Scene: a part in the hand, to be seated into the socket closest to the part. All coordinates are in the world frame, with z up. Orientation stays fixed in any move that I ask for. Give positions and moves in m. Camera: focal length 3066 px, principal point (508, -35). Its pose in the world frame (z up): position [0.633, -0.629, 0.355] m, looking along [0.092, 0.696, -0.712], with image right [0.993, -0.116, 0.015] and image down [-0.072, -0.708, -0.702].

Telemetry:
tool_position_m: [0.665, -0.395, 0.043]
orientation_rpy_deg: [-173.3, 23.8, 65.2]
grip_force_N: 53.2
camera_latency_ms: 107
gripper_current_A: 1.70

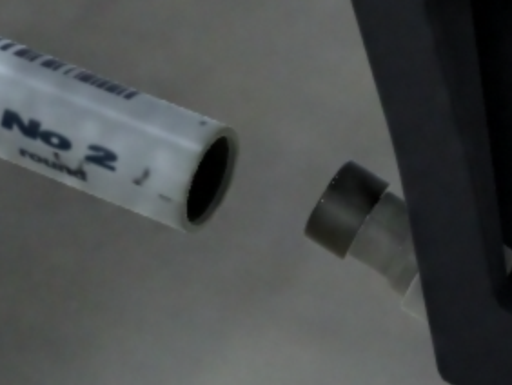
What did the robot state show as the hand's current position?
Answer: [0.665, -0.395, 0.043]
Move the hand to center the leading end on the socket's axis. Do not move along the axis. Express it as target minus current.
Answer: [-0.002, -0.003, 0.000]
